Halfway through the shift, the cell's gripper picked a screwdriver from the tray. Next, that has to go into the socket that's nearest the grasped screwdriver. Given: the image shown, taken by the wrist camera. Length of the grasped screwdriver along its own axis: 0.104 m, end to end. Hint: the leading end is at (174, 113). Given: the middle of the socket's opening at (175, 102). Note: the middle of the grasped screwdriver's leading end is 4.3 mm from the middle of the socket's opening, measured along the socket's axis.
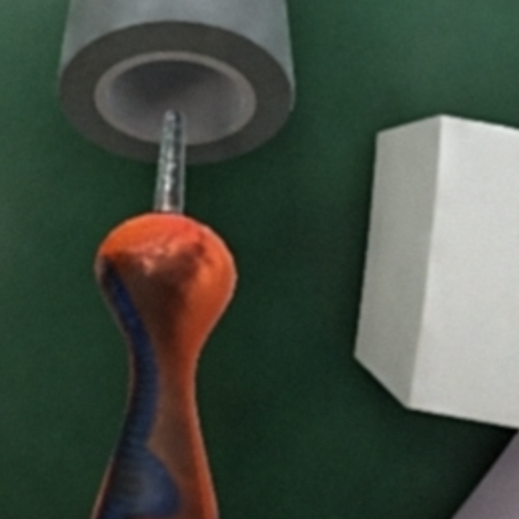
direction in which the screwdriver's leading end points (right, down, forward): [0.05, -1.00, 0.06]
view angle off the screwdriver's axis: 67 degrees
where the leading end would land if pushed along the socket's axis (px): (175, 92)
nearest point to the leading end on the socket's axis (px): (174, 123)
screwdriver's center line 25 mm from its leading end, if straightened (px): (169, 261)
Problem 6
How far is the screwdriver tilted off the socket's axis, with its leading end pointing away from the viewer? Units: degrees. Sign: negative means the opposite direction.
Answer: -15
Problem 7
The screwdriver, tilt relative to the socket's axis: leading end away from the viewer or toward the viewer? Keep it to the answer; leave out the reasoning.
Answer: toward
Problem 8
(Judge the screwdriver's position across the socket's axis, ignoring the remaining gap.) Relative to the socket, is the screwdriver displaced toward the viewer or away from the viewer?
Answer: Toward the viewer
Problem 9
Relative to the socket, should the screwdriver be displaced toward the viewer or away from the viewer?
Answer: Away from the viewer
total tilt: 15 degrees
